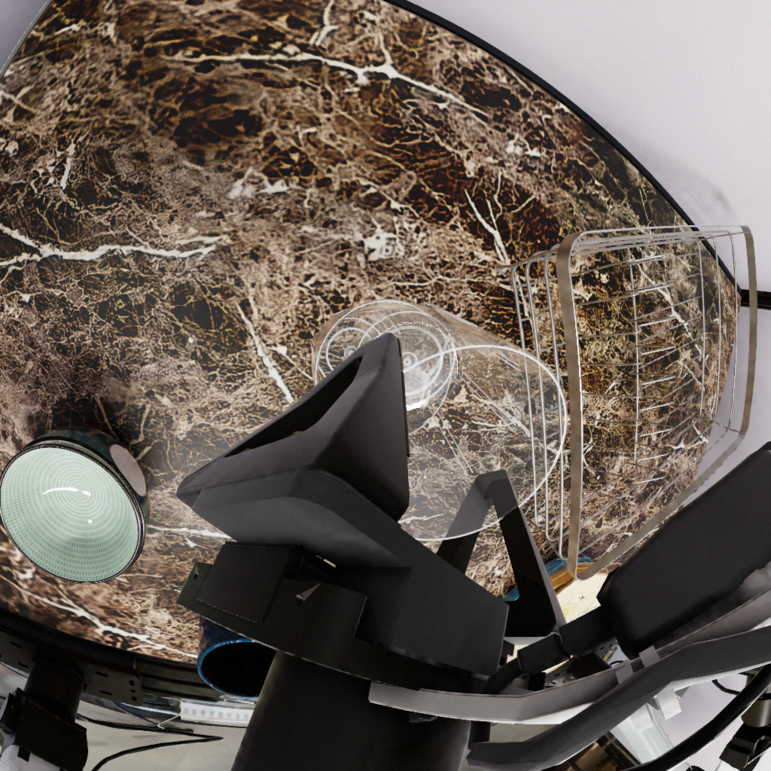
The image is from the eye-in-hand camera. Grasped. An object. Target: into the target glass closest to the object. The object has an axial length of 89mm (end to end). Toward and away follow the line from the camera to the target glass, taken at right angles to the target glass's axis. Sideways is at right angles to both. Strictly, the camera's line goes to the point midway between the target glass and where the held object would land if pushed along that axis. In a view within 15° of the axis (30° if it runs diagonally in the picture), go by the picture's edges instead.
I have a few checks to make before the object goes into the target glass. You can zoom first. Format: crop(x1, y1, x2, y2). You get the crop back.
crop(240, 210, 550, 520)
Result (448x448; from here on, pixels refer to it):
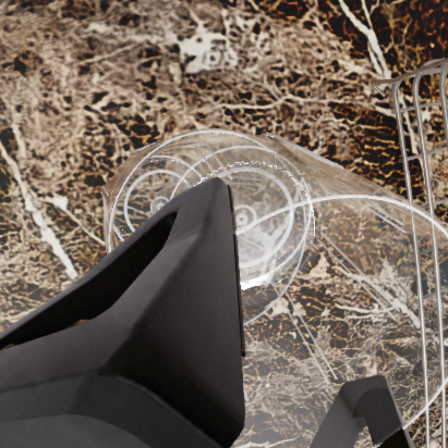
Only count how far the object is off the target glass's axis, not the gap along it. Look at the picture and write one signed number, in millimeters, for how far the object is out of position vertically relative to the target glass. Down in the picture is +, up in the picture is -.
-10.9 mm
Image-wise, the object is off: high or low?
High
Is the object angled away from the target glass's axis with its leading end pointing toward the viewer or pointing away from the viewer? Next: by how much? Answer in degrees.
away, 1 deg
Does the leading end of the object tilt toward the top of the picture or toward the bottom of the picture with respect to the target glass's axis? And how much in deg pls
up, 15 deg
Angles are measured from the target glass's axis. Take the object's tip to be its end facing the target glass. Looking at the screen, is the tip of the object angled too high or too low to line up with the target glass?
Too high
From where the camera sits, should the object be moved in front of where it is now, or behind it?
in front
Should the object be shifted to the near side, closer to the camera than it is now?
Yes
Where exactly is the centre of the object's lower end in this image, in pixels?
(240, 217)
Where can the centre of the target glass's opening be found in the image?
(213, 235)
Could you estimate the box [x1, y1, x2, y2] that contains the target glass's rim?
[113, 134, 303, 331]
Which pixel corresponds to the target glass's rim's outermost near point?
(121, 193)
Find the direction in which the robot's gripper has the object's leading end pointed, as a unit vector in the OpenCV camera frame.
[-0.18, -0.43, 0.88]
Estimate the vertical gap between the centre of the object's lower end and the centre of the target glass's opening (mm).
13.3 mm
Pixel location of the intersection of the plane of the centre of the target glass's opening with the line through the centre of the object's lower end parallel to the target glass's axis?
(228, 212)
